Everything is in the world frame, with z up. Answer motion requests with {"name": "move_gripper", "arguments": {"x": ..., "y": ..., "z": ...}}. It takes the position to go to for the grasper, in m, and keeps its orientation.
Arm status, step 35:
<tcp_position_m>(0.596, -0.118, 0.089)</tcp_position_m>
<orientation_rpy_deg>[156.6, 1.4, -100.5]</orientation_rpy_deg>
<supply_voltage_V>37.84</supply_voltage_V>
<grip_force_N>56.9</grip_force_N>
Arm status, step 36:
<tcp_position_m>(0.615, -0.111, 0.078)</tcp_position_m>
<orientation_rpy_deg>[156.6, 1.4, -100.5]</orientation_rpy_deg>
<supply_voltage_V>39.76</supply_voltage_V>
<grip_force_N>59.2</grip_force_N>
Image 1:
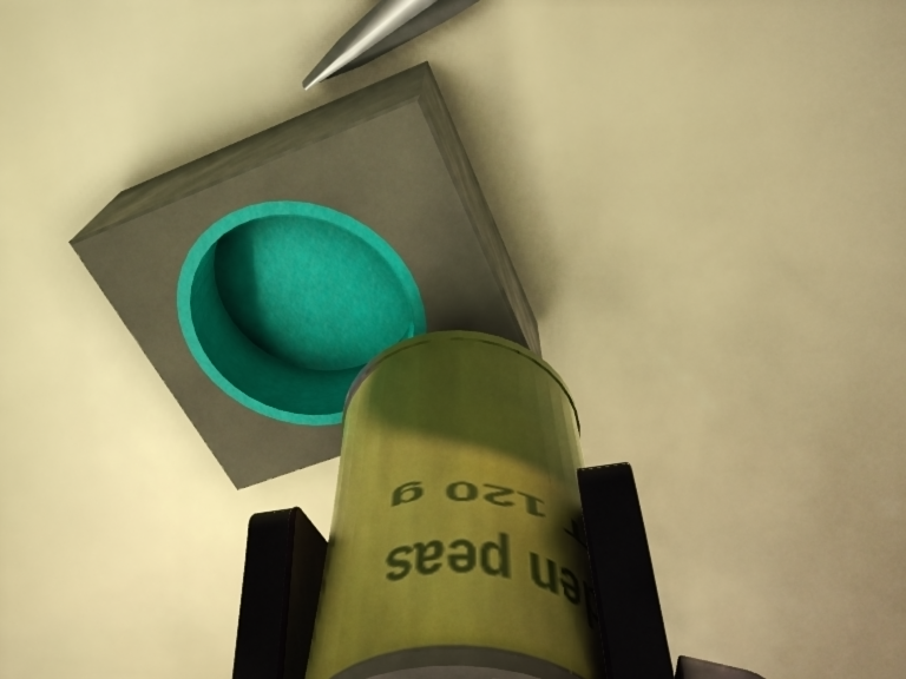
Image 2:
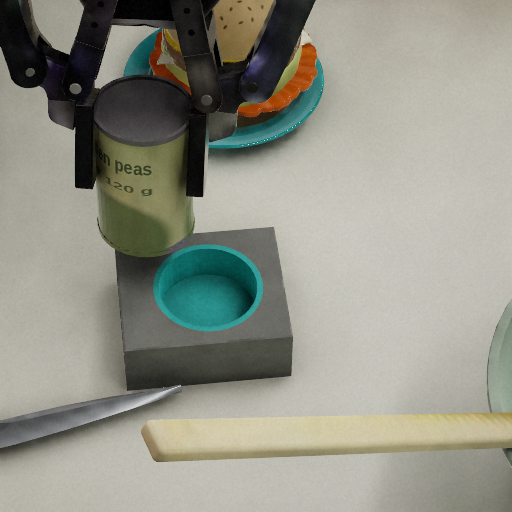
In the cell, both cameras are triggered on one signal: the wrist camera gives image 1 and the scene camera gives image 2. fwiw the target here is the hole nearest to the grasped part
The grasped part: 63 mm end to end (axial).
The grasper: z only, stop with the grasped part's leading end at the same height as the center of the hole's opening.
{"name": "move_gripper", "arguments": {"x": 0.615, "y": -0.111, "z": 0.058}}
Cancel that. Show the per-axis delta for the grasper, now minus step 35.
(0.019, 0.007, -0.011)
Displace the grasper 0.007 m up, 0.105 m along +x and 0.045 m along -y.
{"name": "move_gripper", "arguments": {"x": 0.720, "y": -0.156, "z": 0.085}}
